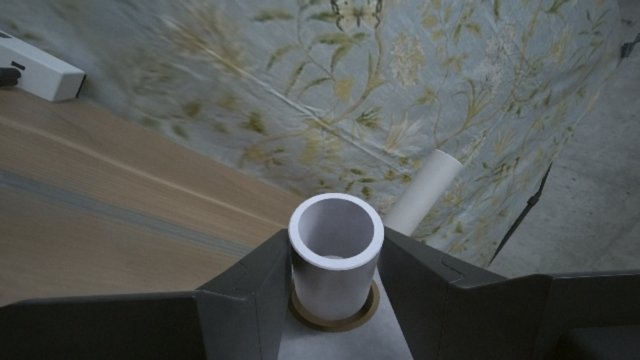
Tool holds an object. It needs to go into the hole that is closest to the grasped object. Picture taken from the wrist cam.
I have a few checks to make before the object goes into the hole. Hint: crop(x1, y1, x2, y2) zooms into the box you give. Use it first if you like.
crop(230, 120, 470, 360)
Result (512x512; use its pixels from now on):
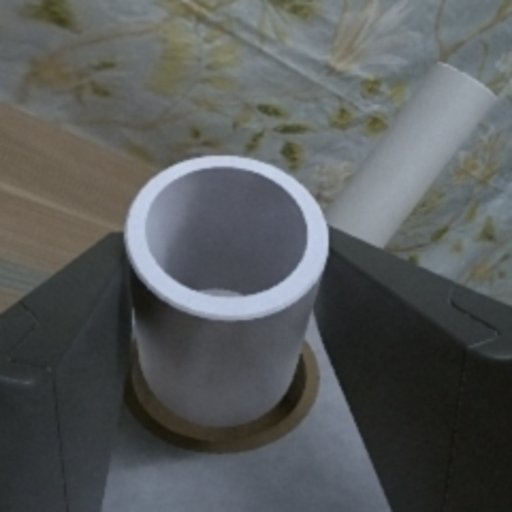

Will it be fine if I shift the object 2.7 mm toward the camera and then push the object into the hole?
No. That move goes the wrong way. Swing the object's tail end 3° left and 21° away from the camera, pivoting on its leading end. Shift the object 2.7 mm away from the camera. Then guide it straight in.
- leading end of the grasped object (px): [217, 344]
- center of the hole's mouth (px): [218, 365]
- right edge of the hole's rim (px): [305, 364]
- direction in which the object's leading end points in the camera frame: [0.00, 0.74, 0.67]
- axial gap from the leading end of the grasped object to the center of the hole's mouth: 8.3 mm
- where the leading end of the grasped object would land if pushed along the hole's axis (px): [218, 375]
